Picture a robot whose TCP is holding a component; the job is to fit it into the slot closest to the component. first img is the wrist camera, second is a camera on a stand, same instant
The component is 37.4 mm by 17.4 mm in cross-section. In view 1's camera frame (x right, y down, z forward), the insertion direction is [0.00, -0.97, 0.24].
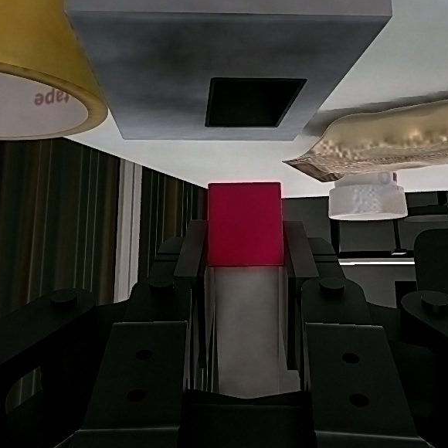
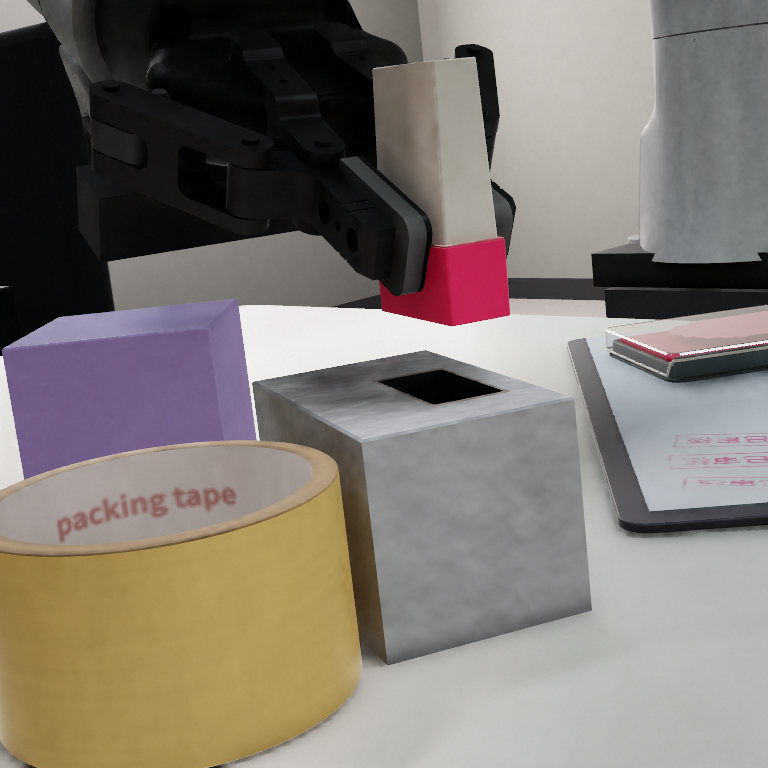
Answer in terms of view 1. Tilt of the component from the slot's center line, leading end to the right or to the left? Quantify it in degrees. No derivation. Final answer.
0°
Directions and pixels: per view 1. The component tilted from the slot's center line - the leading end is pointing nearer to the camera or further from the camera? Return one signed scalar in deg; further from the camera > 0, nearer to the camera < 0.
-1
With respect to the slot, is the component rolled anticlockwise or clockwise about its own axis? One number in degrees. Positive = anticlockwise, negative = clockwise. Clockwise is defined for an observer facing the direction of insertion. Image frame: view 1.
+6
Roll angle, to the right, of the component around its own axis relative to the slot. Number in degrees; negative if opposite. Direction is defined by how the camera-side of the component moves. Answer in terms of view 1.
-6
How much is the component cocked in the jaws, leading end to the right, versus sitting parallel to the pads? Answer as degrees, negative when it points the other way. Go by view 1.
-1
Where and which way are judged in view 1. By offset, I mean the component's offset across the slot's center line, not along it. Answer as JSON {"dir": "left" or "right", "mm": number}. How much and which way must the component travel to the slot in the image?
{"dir": "right", "mm": 1.7}
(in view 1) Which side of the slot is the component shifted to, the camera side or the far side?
The far side, 10.2 mm.
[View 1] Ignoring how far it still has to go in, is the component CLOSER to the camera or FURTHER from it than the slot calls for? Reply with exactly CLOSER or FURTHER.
FURTHER
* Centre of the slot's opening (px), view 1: (249, 106)
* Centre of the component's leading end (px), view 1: (244, 191)
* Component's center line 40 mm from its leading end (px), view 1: (248, 348)
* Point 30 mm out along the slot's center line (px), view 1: (251, 221)
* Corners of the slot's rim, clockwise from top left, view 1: (215, 80), (301, 81), (275, 126), (208, 125)
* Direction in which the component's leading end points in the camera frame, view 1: [-0.01, -0.97, 0.22]
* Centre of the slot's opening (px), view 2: (437, 386)
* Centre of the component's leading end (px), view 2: (443, 313)
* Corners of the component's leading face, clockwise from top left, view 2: (380, 311), (437, 301), (511, 315), (451, 327)
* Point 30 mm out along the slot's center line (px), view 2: (426, 275)
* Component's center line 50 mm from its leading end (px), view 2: (426, 116)
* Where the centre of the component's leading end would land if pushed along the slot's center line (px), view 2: (452, 392)
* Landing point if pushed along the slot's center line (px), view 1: (243, 117)
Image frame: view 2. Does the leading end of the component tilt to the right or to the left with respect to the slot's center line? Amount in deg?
Left, 1°
